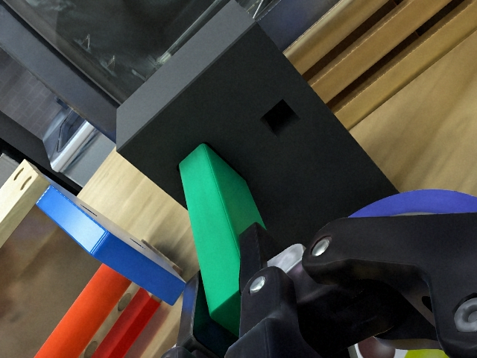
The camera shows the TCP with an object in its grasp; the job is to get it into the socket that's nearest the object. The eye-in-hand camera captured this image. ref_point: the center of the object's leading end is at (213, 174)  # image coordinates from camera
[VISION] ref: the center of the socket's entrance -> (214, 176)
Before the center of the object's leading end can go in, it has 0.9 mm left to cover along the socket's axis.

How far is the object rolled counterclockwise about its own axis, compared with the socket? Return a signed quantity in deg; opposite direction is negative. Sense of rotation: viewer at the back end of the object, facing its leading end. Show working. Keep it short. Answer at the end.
Across its leading end, its midline runs from (200, 185) to (226, 162)
Matched to the socket, that would run from (200, 185) to (226, 162)
So it's rolled about 0°
Final answer: 0
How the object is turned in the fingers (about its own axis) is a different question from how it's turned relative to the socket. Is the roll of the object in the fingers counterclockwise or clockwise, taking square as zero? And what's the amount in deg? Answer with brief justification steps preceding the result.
Across its leading end, its midline runs from (200, 185) to (226, 162)
Square in the fingers, that would run from (200, 185) to (225, 162)
So it's rolled about 1° clockwise
Final answer: Clockwise, 1°
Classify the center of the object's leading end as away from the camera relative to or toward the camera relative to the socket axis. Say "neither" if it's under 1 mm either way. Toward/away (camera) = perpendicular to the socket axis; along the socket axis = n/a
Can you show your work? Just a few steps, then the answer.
Leading end at (213, 174), socket at (214, 176)
Gap along the axis ≈ 0.9 mm
Pushed straight in, it lands at (212, 173)
Its miss has a component of 3.8 px toward the camera
Scale that way ≈ 2.02 px/mm
Offset = 3.8 / 2.02 = 1.9 mm
Final answer: Toward
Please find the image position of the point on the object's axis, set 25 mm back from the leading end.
(222, 204)
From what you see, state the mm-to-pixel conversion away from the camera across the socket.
2.0
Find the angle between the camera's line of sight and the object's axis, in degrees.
29°
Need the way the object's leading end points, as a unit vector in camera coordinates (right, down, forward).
[-0.19, -0.47, 0.86]
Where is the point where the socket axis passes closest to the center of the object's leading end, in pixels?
(214, 177)
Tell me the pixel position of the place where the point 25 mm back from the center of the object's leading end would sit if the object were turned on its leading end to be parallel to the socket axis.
(222, 204)
